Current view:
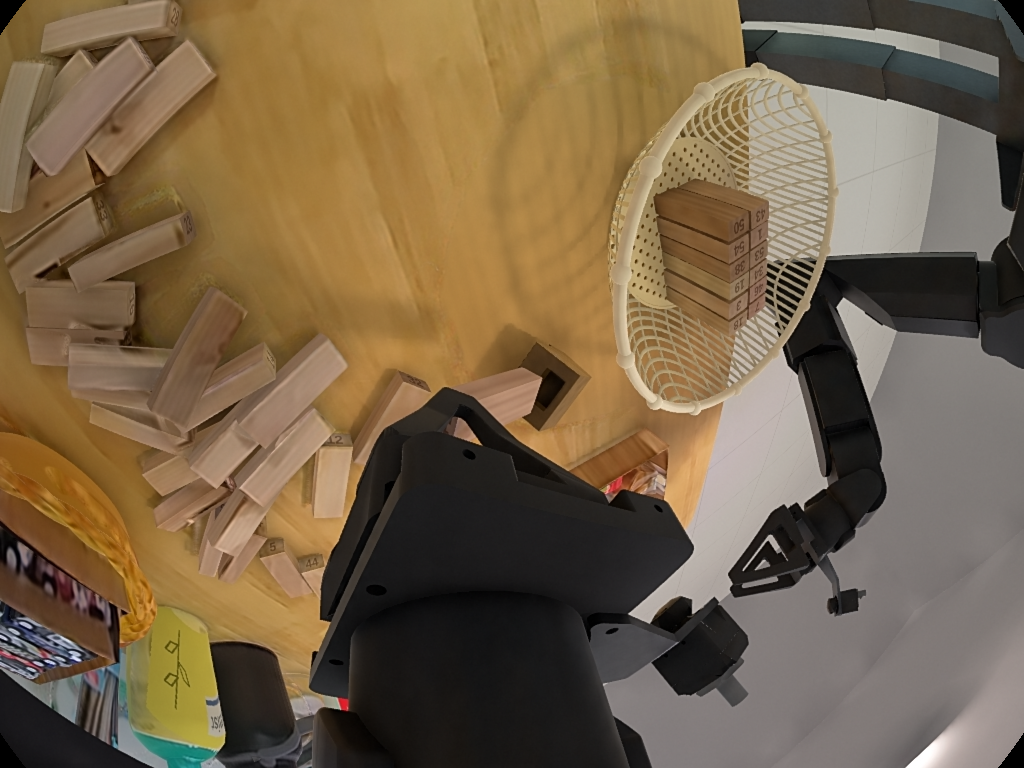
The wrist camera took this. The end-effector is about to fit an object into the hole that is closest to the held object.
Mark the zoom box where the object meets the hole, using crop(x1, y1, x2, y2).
crop(470, 340, 590, 460)
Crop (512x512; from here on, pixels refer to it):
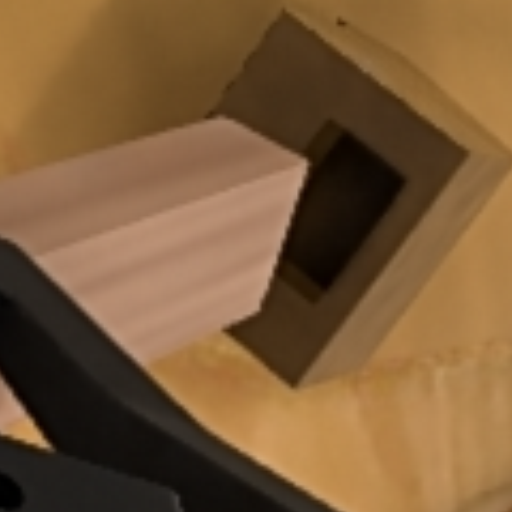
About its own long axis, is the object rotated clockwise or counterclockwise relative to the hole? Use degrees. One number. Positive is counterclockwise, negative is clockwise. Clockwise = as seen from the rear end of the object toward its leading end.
+12
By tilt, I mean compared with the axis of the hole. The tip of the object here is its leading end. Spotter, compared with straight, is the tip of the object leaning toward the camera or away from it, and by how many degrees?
Toward the camera, 12°
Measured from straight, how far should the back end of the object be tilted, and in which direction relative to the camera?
12°, toward the camera
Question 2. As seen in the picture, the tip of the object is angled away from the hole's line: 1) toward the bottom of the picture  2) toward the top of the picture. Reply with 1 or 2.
2
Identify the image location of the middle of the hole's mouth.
[322, 211]
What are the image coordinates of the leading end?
[241, 213]
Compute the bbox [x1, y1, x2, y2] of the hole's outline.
[236, 115, 410, 307]
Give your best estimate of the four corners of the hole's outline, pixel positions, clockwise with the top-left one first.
[328, 115], [410, 179], [315, 307], [236, 242]
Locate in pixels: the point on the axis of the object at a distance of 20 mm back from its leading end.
[152, 247]
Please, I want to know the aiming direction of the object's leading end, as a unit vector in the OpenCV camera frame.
[0.55, -0.18, 0.82]
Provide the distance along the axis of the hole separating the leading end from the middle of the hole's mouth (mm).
35
